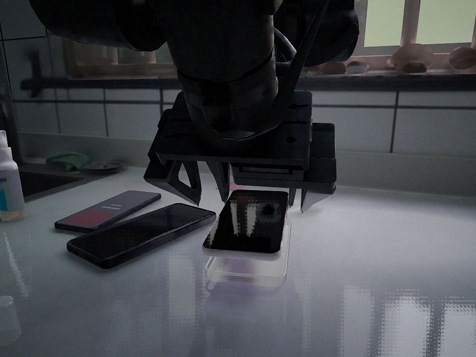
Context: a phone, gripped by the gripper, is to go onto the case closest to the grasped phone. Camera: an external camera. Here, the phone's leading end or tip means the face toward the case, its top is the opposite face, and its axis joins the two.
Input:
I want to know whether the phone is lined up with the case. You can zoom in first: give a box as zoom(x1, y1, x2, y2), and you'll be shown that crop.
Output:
zoom(150, 160, 330, 340)
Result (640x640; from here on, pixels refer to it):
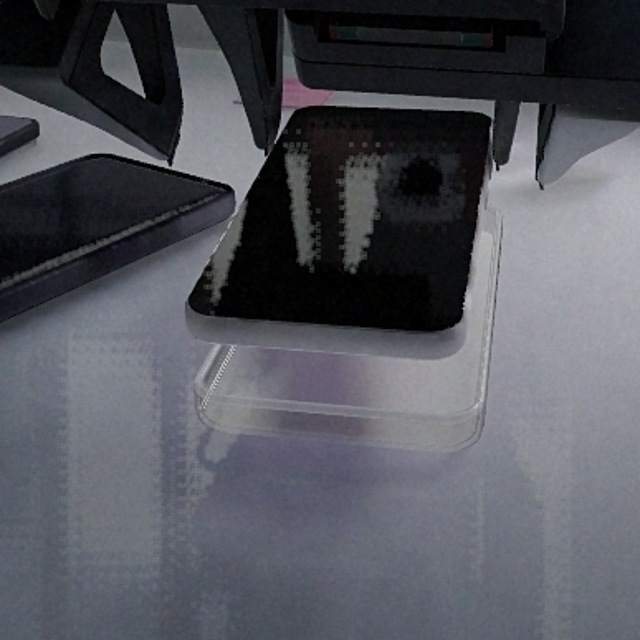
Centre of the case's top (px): x=371, y=281
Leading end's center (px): x=363, y=223
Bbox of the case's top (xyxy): [181, 189, 505, 422]
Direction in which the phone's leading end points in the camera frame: [0.03, 0.94, 0.33]
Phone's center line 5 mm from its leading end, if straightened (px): x=363, y=207
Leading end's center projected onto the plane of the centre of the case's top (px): x=362, y=286
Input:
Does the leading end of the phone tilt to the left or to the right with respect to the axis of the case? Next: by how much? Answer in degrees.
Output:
Right, 1.4 degrees
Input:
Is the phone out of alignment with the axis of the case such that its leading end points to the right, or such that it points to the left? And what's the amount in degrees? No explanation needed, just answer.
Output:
Right, 1.4 degrees
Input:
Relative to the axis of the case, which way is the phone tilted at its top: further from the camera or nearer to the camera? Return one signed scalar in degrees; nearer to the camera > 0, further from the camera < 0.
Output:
4.8
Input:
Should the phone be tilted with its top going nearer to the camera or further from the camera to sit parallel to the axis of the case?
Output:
Further
